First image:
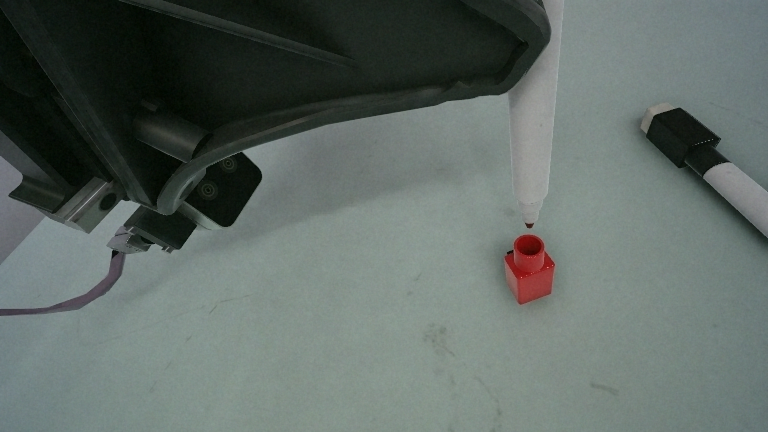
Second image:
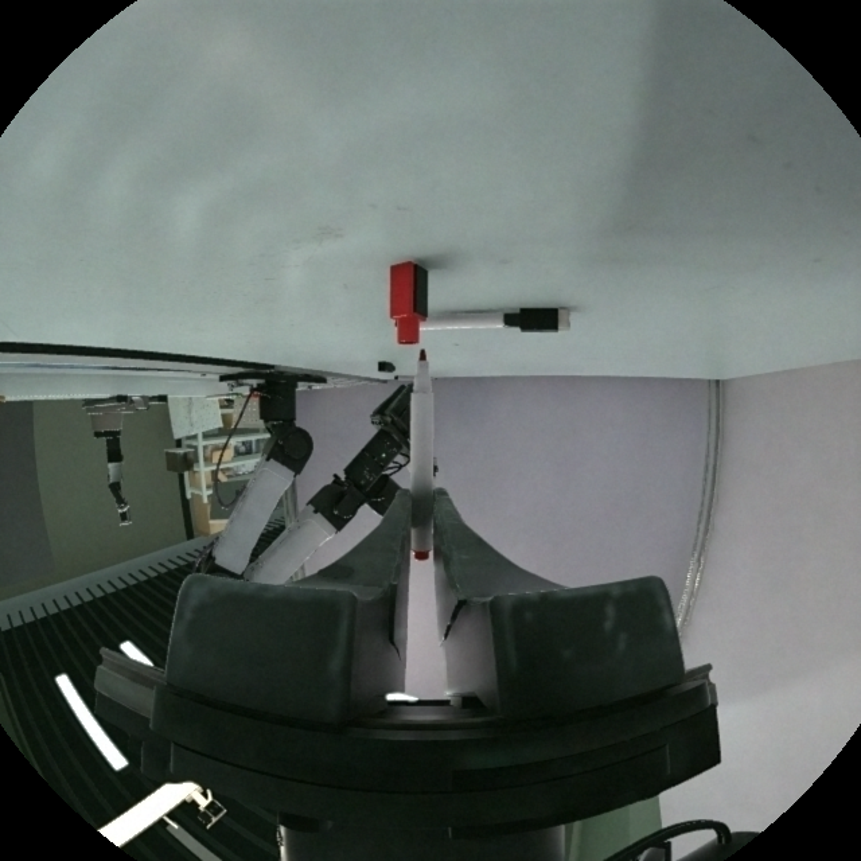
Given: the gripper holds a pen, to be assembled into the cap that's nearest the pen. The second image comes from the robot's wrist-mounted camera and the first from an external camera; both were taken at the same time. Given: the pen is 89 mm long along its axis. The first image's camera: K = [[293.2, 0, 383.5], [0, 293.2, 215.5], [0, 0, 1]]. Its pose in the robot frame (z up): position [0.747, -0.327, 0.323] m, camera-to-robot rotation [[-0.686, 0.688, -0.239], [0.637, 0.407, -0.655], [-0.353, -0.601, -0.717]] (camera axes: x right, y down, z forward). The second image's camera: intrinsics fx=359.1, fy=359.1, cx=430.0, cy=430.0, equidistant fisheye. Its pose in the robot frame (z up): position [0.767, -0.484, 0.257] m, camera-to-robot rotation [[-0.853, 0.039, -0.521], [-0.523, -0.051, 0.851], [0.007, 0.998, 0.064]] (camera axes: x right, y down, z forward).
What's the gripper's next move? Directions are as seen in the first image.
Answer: Move the pen 6 mm to the near side. Then slide it straight in.
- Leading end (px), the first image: (529, 226)
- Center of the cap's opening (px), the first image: (528, 245)
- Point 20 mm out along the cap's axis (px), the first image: (528, 208)
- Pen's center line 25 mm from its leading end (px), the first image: (530, 175)
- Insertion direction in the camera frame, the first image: [0.35, 0.60, 0.72]
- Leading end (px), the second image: (422, 348)
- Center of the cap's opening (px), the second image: (408, 343)
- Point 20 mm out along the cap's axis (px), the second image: (408, 391)
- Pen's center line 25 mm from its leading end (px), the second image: (422, 409)
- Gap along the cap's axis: 2 mm
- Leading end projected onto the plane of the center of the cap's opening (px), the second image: (422, 342)
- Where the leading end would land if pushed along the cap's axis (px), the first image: (529, 230)

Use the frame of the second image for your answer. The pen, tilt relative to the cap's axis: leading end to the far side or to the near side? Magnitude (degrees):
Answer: 0 deg
